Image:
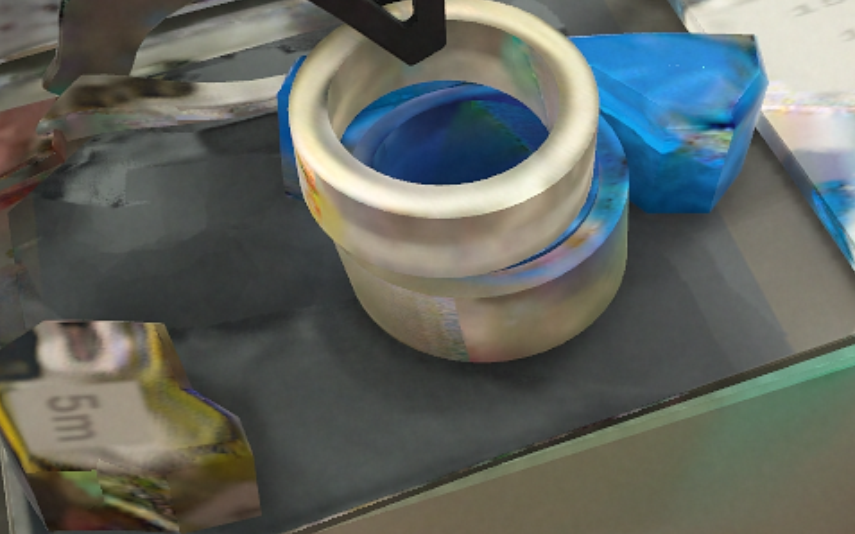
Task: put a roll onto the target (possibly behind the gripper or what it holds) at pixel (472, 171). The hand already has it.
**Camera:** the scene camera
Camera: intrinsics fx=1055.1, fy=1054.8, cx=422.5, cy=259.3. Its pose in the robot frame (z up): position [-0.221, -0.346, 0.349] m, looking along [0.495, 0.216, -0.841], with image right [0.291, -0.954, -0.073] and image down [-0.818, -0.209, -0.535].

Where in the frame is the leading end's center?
(445, 157)

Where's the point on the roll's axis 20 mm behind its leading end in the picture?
(443, 112)

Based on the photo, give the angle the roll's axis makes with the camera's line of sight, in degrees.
44°

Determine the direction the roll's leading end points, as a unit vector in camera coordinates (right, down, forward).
[0.04, 0.62, 0.78]

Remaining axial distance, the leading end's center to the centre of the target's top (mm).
23 mm

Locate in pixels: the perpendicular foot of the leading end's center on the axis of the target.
(469, 128)

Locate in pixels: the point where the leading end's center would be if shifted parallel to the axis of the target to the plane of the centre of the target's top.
(448, 199)

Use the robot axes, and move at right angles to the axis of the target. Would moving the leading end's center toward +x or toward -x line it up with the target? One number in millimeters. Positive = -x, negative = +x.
-13

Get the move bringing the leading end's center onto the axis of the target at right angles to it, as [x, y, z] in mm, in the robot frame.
[13.4, -4.6, 0.0]

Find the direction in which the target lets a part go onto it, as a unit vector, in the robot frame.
[0.00, 0.00, -1.00]

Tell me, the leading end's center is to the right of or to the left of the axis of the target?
Left

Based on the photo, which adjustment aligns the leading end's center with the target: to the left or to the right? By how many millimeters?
Right, 9 mm

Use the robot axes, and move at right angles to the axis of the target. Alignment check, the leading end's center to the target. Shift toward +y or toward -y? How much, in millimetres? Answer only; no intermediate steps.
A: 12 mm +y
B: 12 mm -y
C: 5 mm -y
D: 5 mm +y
C

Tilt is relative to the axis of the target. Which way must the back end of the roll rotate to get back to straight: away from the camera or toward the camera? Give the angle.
Toward the camera, 6°

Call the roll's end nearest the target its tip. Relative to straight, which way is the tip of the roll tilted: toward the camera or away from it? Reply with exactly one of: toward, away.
toward

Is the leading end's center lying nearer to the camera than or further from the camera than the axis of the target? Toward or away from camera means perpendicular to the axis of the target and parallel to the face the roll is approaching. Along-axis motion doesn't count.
Nearer

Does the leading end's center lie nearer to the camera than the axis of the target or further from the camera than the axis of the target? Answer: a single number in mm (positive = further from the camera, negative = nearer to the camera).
-11
